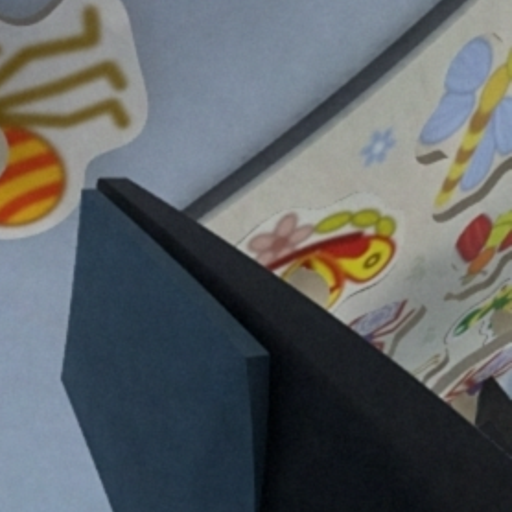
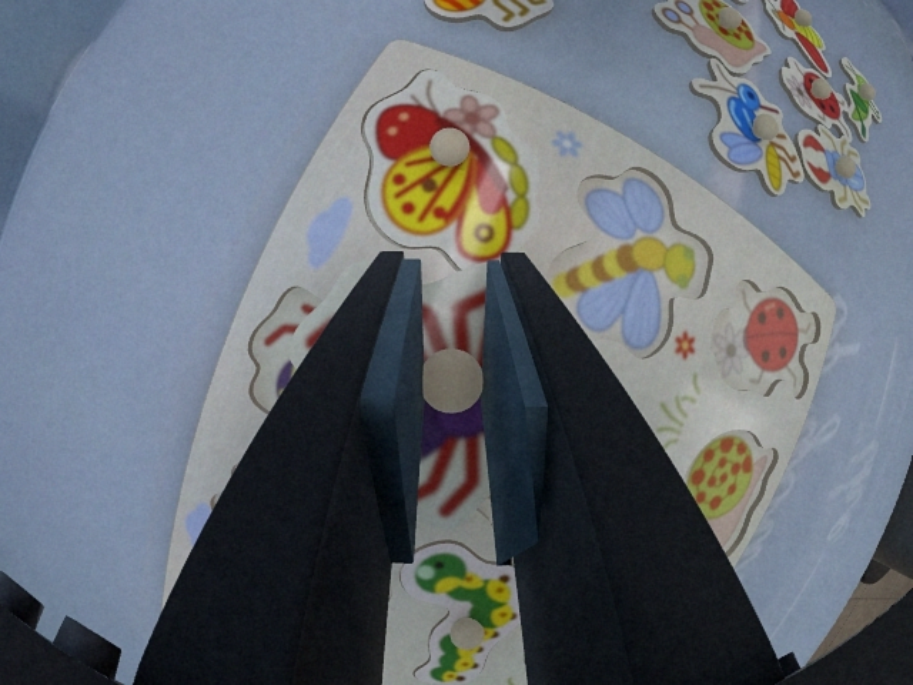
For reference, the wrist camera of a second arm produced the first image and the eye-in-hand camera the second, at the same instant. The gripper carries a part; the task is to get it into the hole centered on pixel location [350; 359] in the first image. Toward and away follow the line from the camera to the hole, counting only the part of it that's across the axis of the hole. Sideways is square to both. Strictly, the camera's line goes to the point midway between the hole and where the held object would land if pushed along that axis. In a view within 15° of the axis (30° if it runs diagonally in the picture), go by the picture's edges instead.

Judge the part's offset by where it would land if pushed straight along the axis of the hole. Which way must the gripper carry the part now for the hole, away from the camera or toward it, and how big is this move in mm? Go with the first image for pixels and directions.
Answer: Away from the camera, 11.9 mm.

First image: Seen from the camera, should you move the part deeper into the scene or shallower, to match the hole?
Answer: Deeper

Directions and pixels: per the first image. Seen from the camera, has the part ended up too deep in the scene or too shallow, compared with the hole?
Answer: Too shallow

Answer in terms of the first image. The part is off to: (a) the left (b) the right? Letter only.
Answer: b
